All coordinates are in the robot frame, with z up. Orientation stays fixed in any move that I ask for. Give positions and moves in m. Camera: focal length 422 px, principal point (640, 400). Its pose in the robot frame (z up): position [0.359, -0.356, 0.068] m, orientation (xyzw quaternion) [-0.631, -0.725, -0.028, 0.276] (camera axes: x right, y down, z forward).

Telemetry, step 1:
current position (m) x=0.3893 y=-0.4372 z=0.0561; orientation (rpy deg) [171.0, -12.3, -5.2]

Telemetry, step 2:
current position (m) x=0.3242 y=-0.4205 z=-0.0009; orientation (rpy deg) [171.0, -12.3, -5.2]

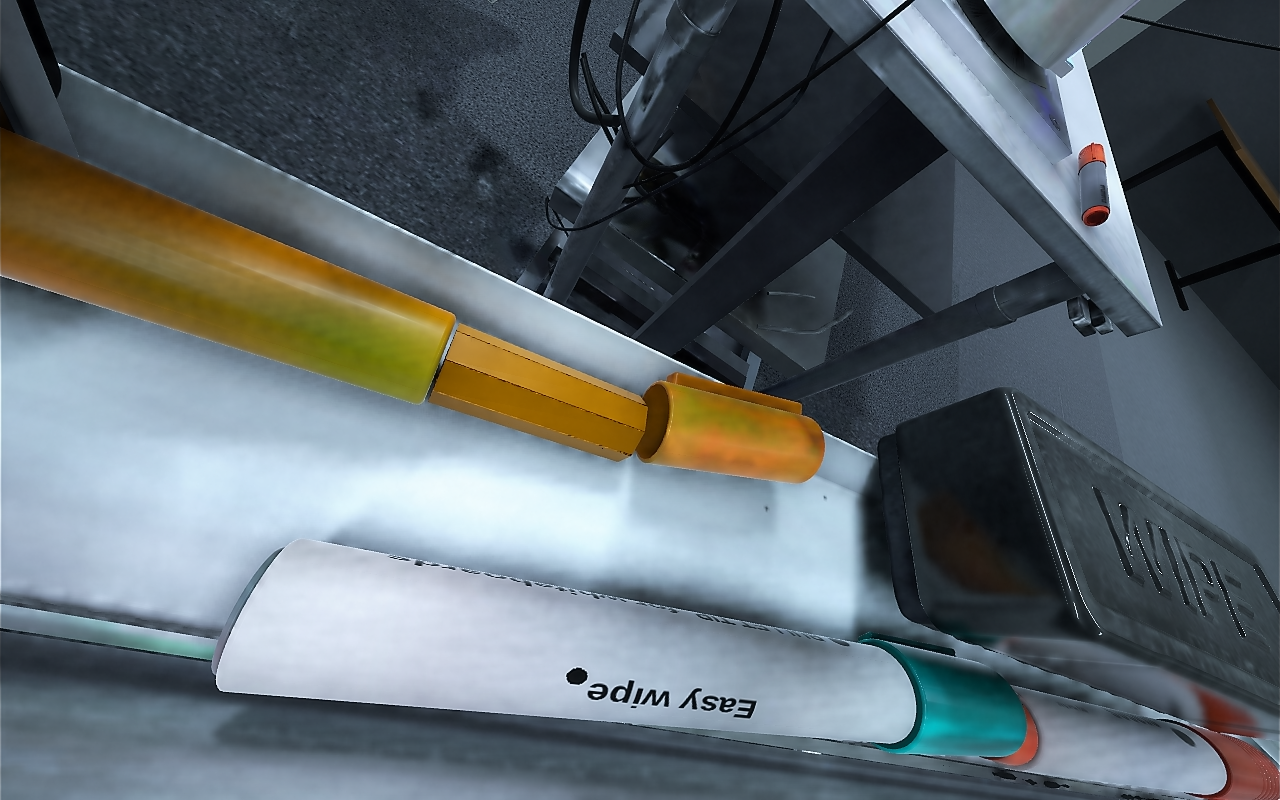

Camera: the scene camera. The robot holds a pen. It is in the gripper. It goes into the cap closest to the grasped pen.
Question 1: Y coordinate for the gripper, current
-0.4205
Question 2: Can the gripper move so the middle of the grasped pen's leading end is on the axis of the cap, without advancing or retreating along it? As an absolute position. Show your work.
Now at x=0.3242 y=-0.4205 z=-0.0009
Move by x=-0.0009 y=0.0000 z=0.0042
x: 0.3242 - 0.0009 = 0.3233
y: -0.4205 + 0.0000 = -0.4205
z: -0.0009 + 0.0042 = 0.0033
=> x=0.3233 y=-0.4205 z=0.0033
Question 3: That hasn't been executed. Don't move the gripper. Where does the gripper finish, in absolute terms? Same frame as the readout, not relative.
x=0.3242 y=-0.4205 z=-0.0009
